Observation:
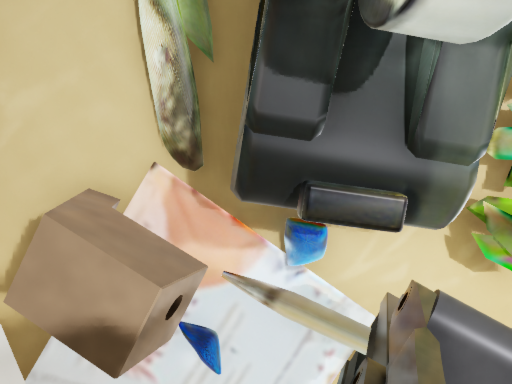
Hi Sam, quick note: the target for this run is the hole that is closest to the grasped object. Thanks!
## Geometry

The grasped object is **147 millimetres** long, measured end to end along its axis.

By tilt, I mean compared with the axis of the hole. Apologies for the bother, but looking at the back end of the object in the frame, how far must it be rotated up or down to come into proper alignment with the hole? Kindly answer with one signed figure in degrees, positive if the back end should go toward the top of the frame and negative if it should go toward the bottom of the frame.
-7°

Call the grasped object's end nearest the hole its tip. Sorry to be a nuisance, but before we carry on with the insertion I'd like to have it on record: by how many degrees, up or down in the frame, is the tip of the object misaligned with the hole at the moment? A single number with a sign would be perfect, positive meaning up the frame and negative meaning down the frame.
-7°

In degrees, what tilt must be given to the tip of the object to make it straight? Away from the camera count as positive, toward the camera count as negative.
+12°

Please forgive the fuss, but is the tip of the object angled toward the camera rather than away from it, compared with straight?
Yes

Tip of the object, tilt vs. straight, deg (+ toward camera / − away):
12°

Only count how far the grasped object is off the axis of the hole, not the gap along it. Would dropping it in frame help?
Yes
